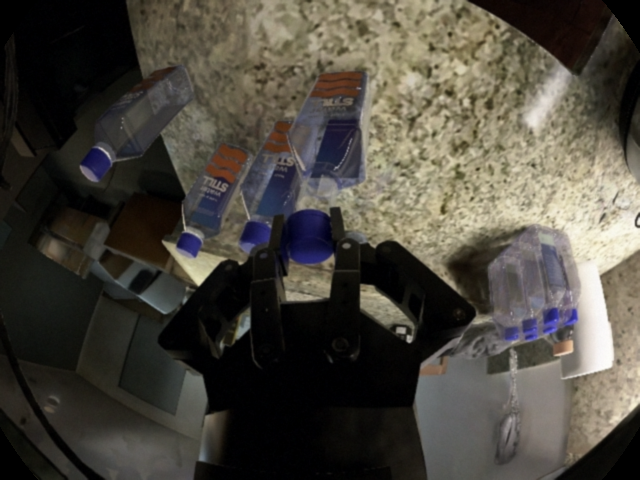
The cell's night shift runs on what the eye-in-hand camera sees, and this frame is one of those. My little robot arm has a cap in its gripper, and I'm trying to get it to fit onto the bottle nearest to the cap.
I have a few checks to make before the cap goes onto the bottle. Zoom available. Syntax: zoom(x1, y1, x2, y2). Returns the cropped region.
zoom(270, 180, 370, 280)
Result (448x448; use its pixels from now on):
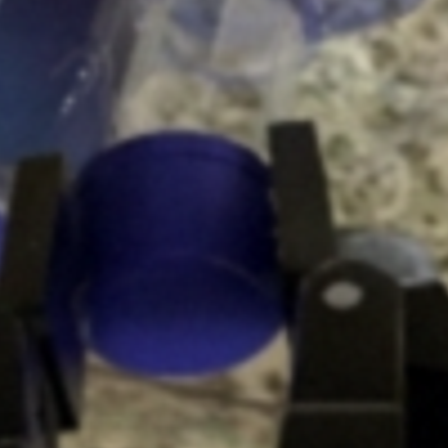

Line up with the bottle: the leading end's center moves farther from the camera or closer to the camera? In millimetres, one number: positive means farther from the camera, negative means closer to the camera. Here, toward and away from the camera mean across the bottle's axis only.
-4

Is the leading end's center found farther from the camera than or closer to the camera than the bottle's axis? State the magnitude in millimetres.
4 mm farther

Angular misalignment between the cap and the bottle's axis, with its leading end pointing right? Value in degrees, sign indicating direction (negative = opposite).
-13.3

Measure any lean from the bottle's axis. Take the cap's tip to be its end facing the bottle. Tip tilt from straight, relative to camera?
7.2° away from the camera.

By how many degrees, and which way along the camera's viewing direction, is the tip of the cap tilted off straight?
7.2° away from the camera
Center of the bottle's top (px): x=201, y=120
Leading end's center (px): x=174, y=202
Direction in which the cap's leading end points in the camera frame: [-0.06, -0.81, 0.58]
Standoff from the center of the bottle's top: 13 mm
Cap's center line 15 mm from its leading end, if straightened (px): x=152, y=288
